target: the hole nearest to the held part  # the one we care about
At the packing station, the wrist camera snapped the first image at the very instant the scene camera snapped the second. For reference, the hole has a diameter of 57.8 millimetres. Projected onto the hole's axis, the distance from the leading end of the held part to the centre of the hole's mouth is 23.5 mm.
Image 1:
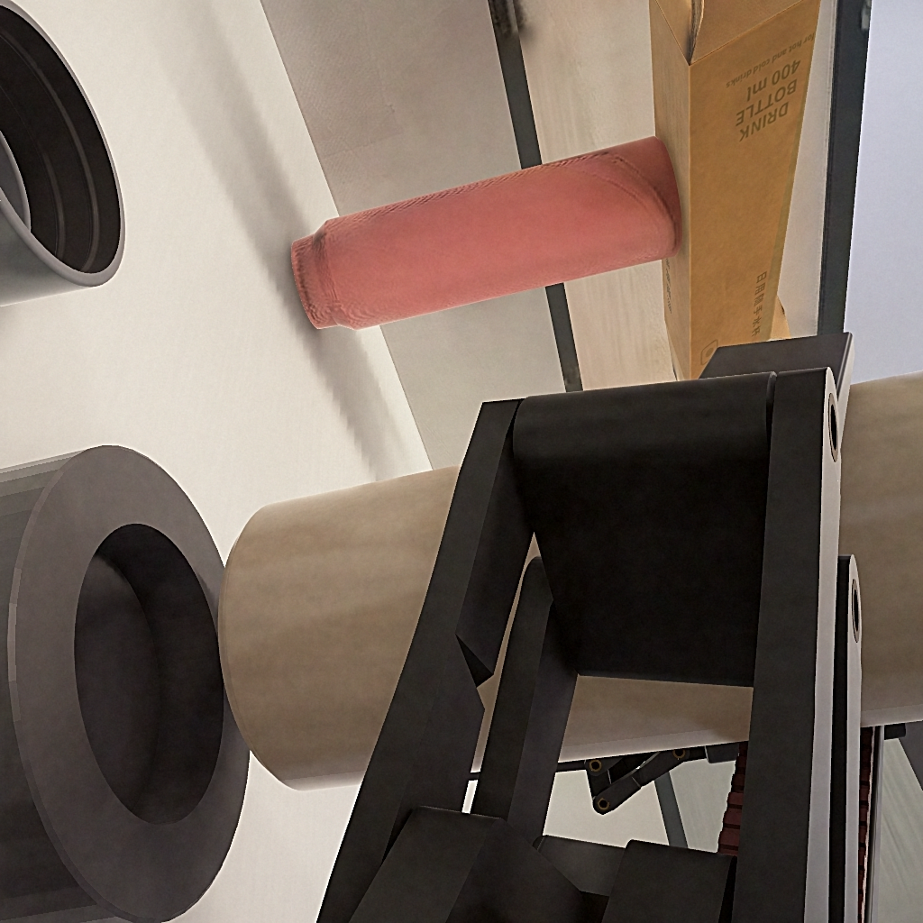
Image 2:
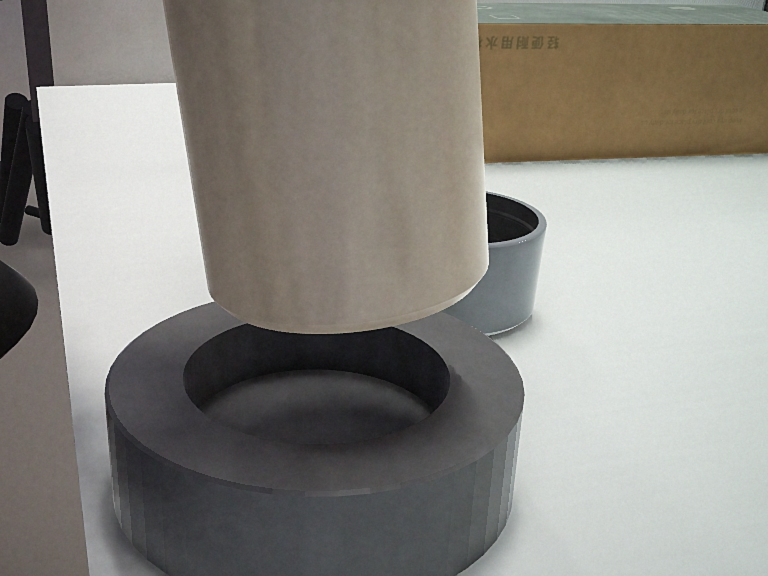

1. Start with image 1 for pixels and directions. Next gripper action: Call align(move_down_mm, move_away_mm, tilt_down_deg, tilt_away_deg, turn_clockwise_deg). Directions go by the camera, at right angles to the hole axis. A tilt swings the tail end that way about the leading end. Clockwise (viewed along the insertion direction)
align(-0.1, -7.8, -2, 7, 0)
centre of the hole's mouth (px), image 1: (160, 667)
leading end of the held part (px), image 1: (287, 643)
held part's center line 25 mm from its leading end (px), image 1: (402, 624)
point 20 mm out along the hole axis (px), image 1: (256, 648)
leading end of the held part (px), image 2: (349, 281)
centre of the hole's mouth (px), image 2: (317, 371)
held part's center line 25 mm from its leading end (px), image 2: (337, 162)
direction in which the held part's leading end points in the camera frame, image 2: [0.08, 0.93, 0.36]
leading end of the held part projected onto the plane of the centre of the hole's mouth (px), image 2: (346, 382)
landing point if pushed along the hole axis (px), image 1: (178, 665)
